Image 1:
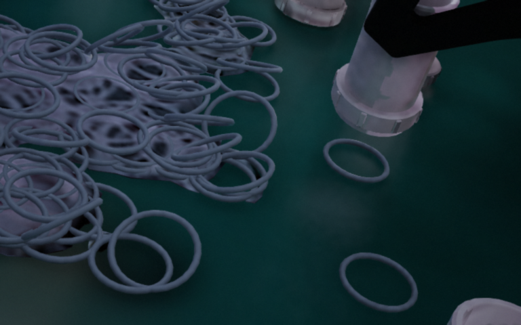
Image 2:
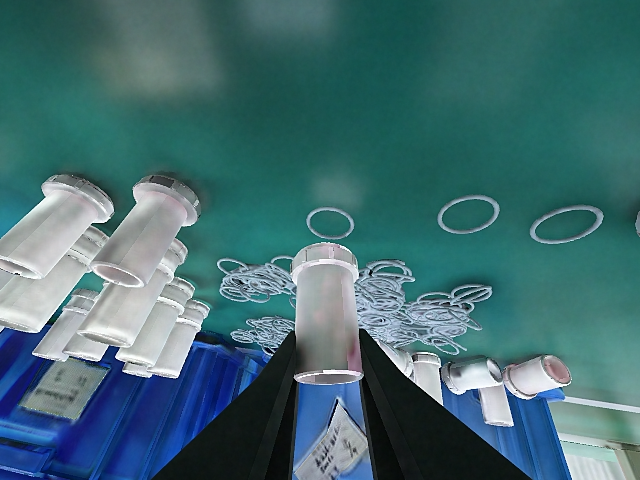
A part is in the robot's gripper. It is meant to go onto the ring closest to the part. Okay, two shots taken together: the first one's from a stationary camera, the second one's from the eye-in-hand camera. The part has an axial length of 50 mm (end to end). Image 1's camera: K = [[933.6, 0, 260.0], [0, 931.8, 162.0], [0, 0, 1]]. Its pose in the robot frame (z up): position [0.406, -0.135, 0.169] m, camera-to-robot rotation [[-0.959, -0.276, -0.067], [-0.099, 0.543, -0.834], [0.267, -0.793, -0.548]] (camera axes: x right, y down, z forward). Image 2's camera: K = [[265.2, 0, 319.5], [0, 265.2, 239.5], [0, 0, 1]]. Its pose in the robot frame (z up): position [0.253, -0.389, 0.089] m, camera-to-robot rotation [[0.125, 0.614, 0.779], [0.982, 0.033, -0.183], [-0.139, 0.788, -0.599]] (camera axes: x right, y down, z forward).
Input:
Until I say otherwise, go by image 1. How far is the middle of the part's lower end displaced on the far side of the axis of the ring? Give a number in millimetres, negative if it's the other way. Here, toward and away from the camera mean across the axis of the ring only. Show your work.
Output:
Image 1: leading end at x=370, y=111, ring at x=357, y=158
Image 2: leading end at x=324, y=258, ring at x=329, y=225
Let g be the gap along the axis, d the offset away from image 1's camera, and s the offset to the right in image 1
s ≈ -1.7 mm
In image 1 it looks 16.5 mm out along the axis: 0.86 g + 0.51 d = 16.5
In image 2 it looks -0.2 mm across the axis (right is positive): -1.0 d - 0.01 s = -0.2
Solving: g = 19.1 mm, d = 0.2 mm
Answer: 0.2

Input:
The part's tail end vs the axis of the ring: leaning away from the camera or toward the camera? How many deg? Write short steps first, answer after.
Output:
If it were straight, the part would be seen about 62° from end-on
It's seen about 53° from end-on
Its tail end leans 62 - 53 = 9° toward the camera, so its leading end points away from the camera
Answer: toward, 9°

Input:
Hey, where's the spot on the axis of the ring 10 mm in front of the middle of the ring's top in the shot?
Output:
x=366, y=135

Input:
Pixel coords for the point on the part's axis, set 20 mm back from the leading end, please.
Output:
x=389, y=64

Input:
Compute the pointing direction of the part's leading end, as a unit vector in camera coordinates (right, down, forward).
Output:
[-0.22, 0.70, 0.67]

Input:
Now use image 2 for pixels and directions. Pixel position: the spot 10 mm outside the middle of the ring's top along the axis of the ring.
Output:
x=327, y=240

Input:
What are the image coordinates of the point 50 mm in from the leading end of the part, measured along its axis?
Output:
x=328, y=377

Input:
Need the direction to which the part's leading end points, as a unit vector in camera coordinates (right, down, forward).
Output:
[-0.02, -0.80, 0.60]

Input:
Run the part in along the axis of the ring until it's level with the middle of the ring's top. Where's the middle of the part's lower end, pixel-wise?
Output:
x=329, y=227

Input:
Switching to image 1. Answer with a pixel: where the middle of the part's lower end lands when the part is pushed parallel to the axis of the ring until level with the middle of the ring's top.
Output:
x=352, y=156
